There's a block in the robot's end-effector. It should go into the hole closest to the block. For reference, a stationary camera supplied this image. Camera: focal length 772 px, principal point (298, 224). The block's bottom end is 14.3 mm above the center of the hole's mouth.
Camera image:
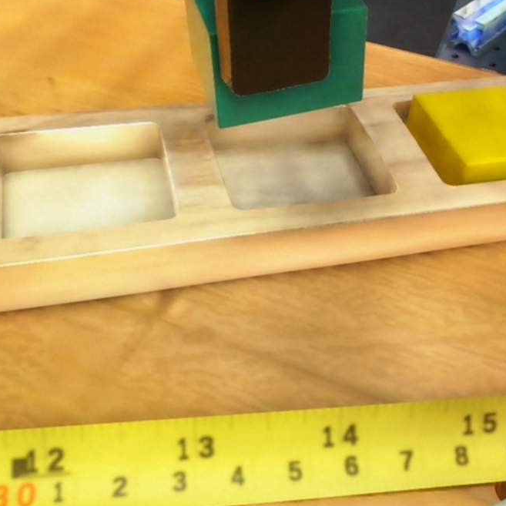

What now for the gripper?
Swing the block's rear end 5 degrees to the right and 4 degrees away from the viewer, pivoting on its bottom. Shift the block 7.1 mm to the right and 9.7 mm toward the viewer. Then slide it straight in.
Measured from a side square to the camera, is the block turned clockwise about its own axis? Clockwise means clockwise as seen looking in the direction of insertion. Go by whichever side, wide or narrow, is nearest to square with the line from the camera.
no
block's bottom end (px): (273, 78)
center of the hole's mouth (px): (297, 153)
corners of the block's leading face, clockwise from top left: (190, 56), (320, 33), (364, 102), (219, 130)
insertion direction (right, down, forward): [-0.08, 0.76, 0.65]
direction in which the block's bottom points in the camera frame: [0.02, 0.72, 0.70]
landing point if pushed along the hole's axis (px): (270, 128)
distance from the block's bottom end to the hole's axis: 12.0 mm
